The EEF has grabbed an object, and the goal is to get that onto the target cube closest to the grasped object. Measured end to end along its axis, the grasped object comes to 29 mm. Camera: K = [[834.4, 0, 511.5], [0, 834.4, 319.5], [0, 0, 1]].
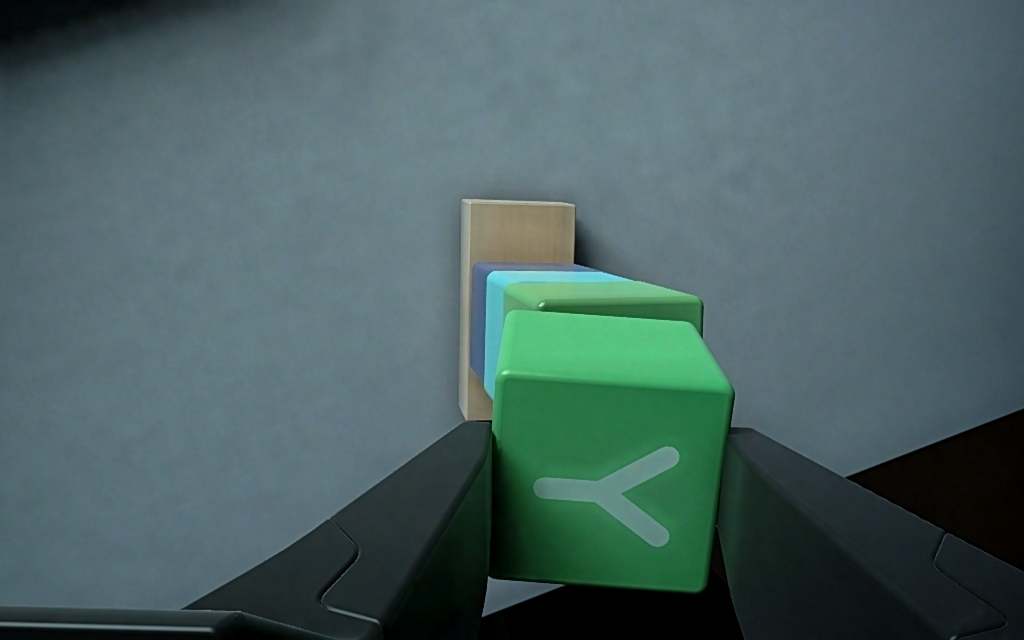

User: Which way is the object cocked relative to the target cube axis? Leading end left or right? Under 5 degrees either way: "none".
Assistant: right

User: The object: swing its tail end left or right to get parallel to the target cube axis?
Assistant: right

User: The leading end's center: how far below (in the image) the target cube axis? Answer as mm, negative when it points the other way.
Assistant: 1.2

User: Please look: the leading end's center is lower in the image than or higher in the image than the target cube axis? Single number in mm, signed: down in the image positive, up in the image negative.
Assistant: 1.2

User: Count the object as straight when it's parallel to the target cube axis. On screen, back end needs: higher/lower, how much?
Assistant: Higher, 7°

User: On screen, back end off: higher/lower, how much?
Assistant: Lower, 7°

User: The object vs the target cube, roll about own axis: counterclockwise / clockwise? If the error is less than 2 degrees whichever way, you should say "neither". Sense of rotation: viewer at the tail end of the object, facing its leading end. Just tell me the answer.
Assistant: clockwise

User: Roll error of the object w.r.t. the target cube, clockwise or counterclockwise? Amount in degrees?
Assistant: clockwise, 3 degrees

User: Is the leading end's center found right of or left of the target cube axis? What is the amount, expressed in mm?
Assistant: left, 6.9 mm

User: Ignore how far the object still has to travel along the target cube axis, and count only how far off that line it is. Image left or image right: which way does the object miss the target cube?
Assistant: Image left

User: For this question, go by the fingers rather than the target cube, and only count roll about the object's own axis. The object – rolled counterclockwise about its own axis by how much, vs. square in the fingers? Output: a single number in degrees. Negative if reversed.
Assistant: -3
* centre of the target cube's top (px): (621, 385)
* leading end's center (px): (592, 402)
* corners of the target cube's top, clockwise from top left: (536, 299), (707, 295), (701, 464), (535, 475)
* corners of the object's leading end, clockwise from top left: (505, 307), (696, 320), (674, 493), (495, 479)
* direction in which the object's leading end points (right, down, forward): [0.04, -0.27, 0.96]
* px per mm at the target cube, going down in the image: 5.9
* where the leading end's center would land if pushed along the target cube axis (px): (581, 394)
